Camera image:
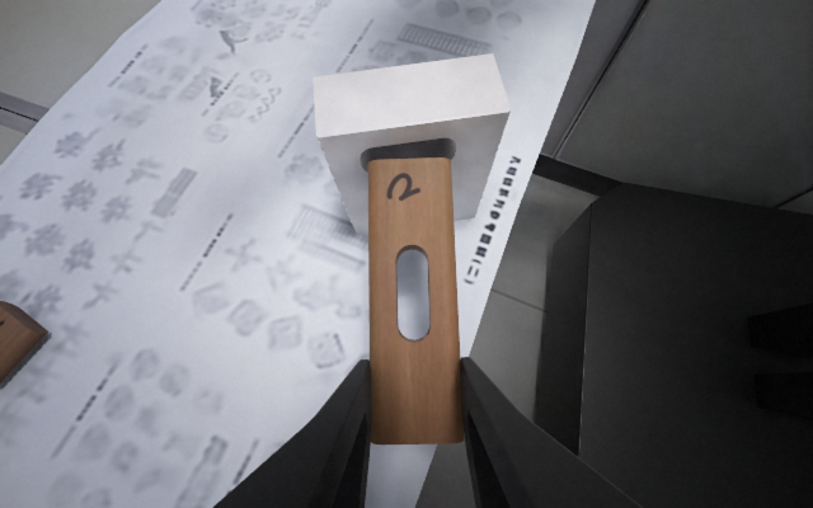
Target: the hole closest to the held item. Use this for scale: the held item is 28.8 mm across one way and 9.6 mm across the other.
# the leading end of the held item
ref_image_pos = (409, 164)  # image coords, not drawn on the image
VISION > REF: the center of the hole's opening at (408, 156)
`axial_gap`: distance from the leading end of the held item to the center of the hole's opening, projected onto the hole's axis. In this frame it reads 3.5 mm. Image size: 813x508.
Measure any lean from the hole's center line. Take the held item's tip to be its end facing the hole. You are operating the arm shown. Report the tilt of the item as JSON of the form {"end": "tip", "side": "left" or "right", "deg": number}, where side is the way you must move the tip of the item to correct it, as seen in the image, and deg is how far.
{"end": "tip", "side": "left", "deg": 8}

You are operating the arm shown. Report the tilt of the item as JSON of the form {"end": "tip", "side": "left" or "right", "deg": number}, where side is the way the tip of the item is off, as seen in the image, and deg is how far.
{"end": "tip", "side": "right", "deg": 8}

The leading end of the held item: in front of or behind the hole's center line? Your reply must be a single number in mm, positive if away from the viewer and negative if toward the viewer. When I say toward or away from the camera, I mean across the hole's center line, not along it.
0

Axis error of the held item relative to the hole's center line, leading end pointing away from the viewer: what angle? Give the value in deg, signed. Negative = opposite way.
-12

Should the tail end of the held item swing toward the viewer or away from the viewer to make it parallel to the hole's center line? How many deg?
12° toward

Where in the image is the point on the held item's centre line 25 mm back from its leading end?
(411, 234)

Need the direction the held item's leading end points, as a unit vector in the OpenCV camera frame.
[-0.03, -0.99, 0.15]

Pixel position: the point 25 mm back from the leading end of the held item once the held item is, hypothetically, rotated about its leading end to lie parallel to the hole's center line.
(420, 228)

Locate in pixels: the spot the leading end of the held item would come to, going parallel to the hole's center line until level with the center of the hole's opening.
(408, 156)
